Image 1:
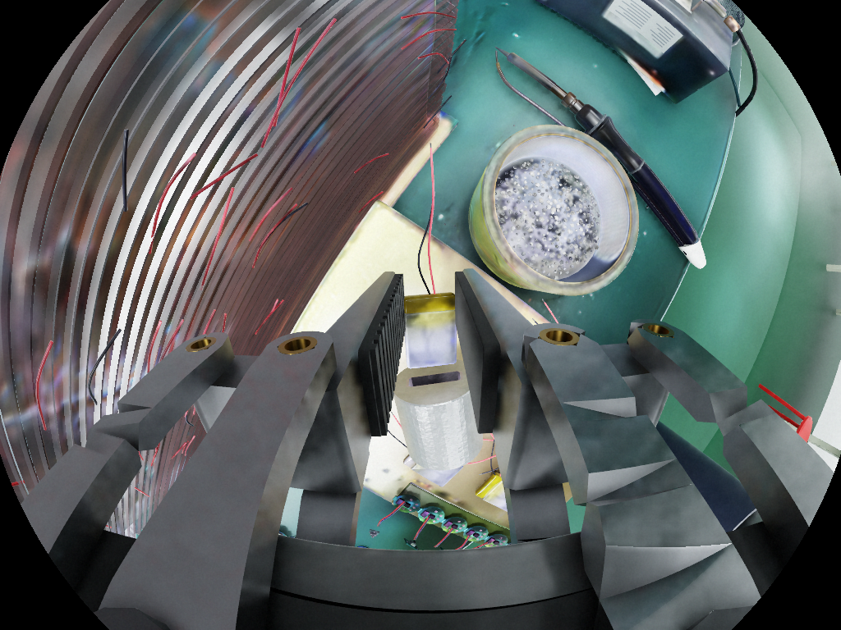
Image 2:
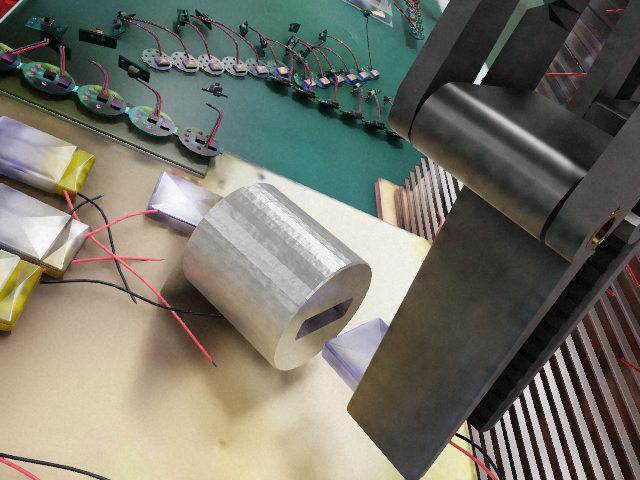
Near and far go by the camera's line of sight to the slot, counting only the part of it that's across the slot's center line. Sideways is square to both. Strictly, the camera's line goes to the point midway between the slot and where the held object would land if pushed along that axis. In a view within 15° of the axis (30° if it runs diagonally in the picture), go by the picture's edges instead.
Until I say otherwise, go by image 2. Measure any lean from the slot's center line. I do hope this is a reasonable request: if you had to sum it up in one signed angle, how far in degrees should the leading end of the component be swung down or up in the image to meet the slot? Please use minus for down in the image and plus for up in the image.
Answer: -4°
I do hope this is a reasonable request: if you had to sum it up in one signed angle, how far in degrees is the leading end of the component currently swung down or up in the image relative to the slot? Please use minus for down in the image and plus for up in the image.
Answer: +4°
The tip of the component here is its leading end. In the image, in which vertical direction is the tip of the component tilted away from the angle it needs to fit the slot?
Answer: Up
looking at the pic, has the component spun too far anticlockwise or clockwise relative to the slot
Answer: anticlockwise
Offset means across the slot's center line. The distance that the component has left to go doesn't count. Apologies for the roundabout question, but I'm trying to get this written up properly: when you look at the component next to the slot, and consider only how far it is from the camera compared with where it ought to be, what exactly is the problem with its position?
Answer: It's too close to the camera
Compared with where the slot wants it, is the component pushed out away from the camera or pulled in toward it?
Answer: Pulled in
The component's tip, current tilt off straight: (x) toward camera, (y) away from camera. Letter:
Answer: y
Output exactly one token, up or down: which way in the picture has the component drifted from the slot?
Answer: up
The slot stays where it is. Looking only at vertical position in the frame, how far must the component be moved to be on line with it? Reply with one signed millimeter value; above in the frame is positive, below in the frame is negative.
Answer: -1.2 mm
